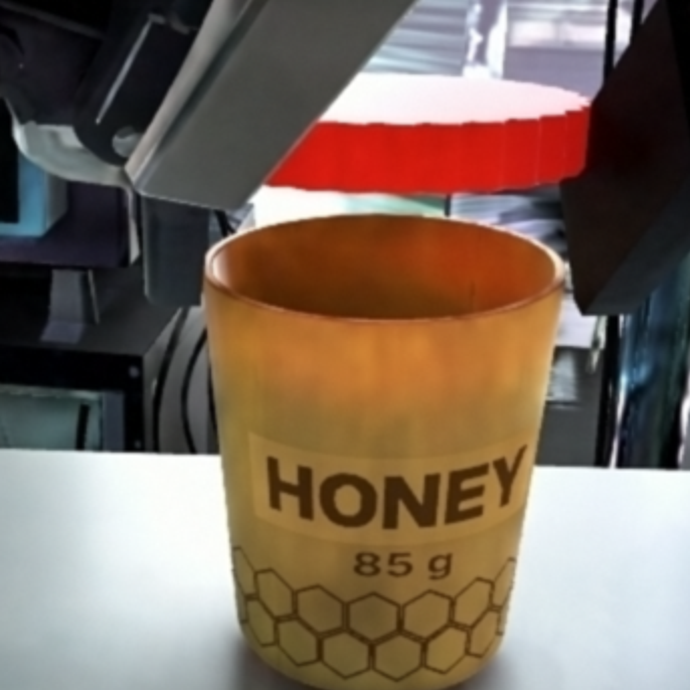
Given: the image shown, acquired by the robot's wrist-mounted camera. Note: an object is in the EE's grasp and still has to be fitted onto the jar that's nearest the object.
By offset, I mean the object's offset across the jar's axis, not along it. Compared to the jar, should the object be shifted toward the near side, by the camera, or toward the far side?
Toward the near side, 3.6 mm.
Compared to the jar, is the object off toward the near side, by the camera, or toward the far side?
Toward the far side, 3.6 mm.
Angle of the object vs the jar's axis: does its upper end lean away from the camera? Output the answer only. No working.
yes
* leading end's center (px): (378, 157)
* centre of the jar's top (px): (379, 259)
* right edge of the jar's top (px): (567, 264)
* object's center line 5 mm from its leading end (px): (380, 117)
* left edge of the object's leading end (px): (178, 152)
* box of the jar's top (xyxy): [199, 210, 567, 322]
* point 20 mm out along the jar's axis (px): (385, 101)
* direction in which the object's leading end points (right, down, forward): [0.01, 0.95, 0.31]
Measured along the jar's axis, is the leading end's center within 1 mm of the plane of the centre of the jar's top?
no
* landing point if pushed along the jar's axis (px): (374, 251)
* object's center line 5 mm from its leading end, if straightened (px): (379, 117)
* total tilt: 4°
